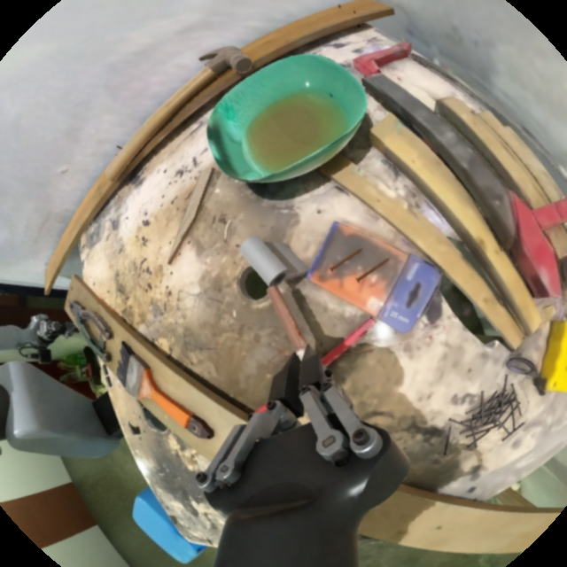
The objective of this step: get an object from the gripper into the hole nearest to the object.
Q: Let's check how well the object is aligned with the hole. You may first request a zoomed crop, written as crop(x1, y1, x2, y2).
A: crop(240, 240, 340, 340)
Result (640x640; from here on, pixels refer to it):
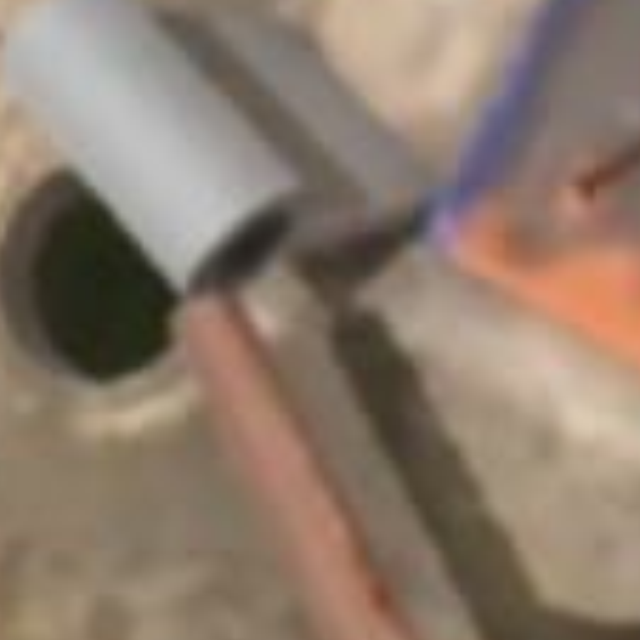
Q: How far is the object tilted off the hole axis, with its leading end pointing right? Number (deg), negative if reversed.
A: 13
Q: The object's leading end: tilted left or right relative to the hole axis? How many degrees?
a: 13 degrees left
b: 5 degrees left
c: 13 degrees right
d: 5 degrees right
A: c
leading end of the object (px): (201, 305)
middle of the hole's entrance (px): (252, 247)
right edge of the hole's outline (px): (290, 214)
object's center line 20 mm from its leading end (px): (270, 442)
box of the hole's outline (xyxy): [212, 211, 291, 282]
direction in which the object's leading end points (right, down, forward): [-0.44, -0.84, 0.33]
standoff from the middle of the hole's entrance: 2.0 mm
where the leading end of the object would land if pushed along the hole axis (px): (192, 293)
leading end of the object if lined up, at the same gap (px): (262, 258)
